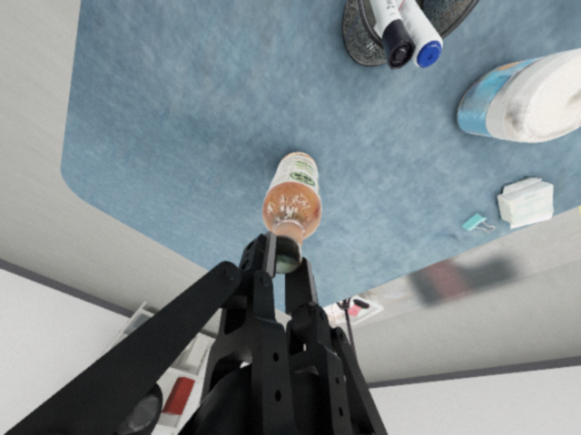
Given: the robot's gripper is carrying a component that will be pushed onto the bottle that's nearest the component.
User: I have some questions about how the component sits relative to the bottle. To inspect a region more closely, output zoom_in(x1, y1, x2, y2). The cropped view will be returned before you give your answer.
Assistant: zoom_in(250, 190, 350, 290)
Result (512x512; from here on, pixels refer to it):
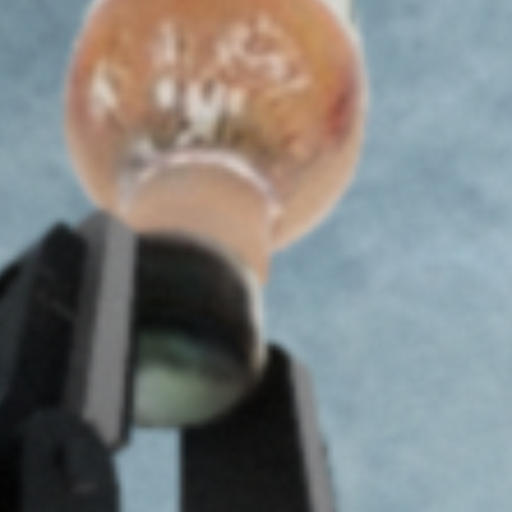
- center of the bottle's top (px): (192, 263)
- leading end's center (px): (165, 297)
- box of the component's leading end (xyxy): [69, 226, 260, 359]
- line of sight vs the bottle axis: 43 degrees
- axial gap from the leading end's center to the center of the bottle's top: 11.5 mm
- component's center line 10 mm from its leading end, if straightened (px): (157, 346)
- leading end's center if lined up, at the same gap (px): (184, 313)
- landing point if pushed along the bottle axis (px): (174, 248)

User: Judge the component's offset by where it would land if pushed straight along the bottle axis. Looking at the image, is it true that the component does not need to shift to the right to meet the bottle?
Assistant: No

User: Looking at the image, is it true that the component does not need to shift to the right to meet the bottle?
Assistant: No

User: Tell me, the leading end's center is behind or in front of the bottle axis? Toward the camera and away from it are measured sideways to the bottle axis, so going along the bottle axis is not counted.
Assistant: in front

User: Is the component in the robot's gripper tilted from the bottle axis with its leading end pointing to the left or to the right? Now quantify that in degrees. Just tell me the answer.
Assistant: 4 degrees left

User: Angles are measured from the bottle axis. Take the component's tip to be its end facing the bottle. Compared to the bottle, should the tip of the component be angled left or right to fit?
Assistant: Right.
